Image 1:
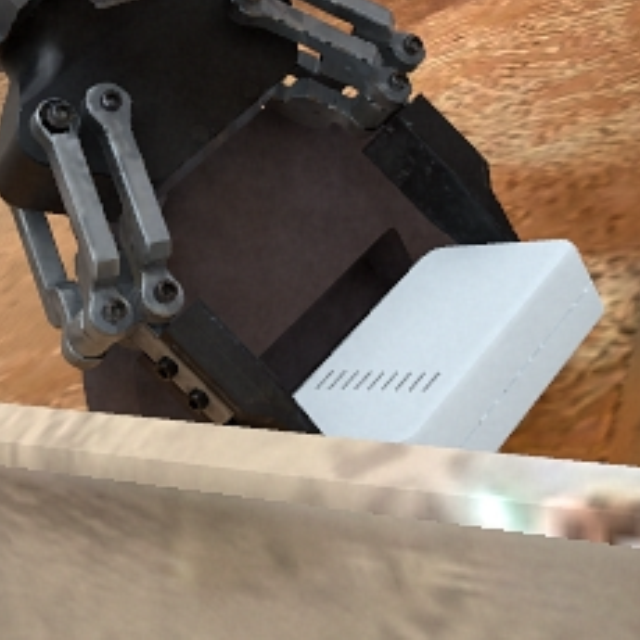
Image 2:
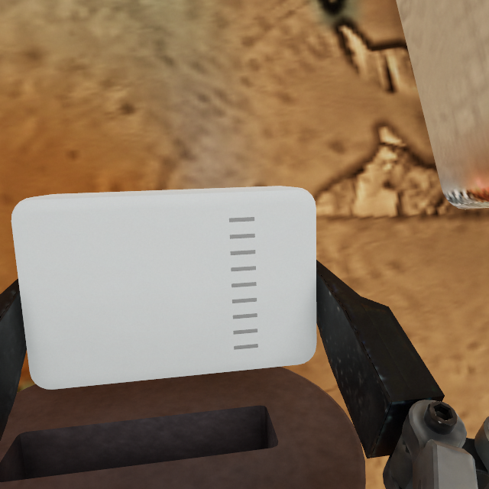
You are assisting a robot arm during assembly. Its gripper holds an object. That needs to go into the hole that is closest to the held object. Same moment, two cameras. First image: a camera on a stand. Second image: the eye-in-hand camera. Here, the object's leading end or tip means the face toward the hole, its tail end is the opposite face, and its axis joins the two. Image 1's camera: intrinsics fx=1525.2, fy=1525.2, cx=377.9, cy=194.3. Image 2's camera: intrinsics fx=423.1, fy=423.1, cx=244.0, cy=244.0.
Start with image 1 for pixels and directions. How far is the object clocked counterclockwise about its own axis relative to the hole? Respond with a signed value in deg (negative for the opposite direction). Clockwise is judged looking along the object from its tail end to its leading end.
1
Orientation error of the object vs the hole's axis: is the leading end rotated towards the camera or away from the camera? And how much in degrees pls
0°
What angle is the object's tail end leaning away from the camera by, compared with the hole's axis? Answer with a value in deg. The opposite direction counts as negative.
0
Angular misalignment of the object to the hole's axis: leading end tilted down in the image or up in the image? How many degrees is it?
up, 1°
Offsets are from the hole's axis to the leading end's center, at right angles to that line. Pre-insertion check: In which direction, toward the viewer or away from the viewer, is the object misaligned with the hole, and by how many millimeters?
Toward the viewer, 10 mm
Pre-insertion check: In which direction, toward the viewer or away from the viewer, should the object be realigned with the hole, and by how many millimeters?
Away from the viewer, 10 mm
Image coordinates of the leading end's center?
(364,368)
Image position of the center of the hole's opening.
(330,339)
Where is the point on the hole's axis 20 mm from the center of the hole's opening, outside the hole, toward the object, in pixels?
(381,338)
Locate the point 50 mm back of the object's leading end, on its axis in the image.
(511,369)
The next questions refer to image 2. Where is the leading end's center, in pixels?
(181,362)
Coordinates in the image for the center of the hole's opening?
(143,439)
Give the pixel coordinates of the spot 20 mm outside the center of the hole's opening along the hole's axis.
(138,379)
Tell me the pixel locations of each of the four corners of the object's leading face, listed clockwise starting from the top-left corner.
(59,360), (292,338), (312,366), (37,394)
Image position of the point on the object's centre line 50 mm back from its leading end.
(171,197)
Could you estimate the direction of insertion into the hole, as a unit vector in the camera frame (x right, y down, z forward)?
[0.04, 0.98, 0.17]
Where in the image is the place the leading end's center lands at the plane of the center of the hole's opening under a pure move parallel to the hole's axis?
(186,434)
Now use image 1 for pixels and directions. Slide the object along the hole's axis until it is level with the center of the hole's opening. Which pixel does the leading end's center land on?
(302,368)
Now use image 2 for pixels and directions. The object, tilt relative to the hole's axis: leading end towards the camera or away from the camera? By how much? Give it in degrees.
0°
